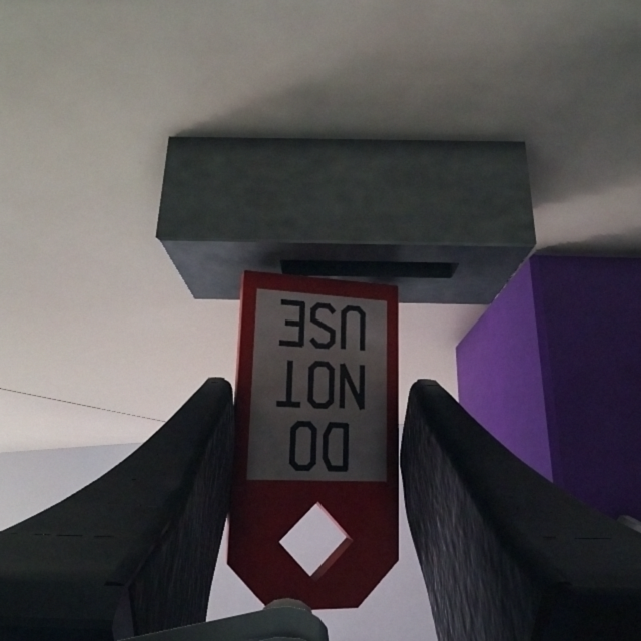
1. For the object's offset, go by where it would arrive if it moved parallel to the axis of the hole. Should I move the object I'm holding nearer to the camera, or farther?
I should move it nearer.
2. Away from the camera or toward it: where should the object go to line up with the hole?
Toward it
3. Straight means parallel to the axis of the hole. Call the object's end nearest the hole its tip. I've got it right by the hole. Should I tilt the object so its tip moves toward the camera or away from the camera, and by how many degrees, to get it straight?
Tip away from the camera, 7°
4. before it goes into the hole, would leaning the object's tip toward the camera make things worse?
yes
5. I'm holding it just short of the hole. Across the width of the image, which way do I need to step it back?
To the right.
